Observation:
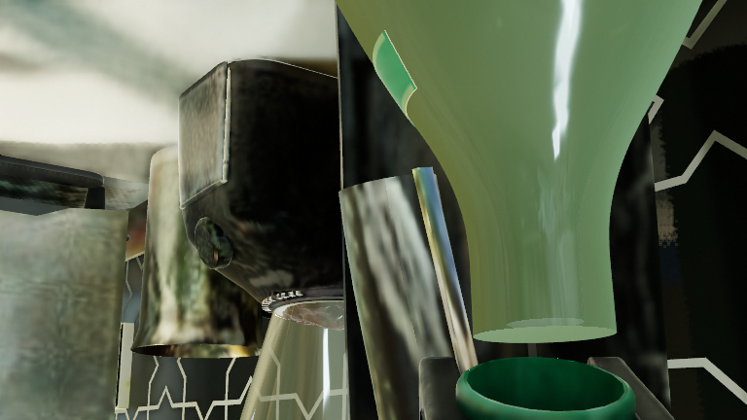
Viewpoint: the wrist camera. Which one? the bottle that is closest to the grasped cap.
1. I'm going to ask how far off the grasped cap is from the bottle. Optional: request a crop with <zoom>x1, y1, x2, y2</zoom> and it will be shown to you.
<zoom>390, 160, 650, 420</zoom>
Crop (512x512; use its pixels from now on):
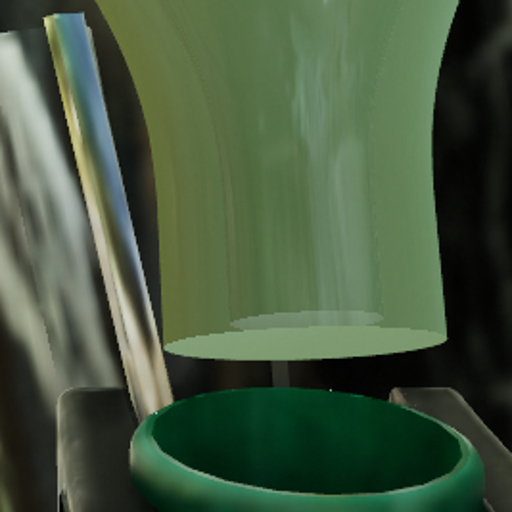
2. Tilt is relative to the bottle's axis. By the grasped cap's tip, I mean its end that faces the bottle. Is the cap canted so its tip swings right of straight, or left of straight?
Right
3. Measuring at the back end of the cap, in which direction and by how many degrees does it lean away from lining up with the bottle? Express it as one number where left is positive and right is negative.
+5°
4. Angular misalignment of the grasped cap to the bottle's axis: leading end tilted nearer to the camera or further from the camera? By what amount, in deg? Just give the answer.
nearer, 23°
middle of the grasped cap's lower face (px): (304, 437)
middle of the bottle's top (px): (302, 344)
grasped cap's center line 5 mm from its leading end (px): (302, 490)
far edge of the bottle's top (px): (303, 359)
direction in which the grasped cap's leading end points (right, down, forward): [0.00, -0.99, -0.13]
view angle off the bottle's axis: 83°
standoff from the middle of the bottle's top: 8.2 mm
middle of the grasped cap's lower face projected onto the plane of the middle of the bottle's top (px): (298, 345)
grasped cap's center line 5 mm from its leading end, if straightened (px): (308, 494)
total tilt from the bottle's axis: 23°
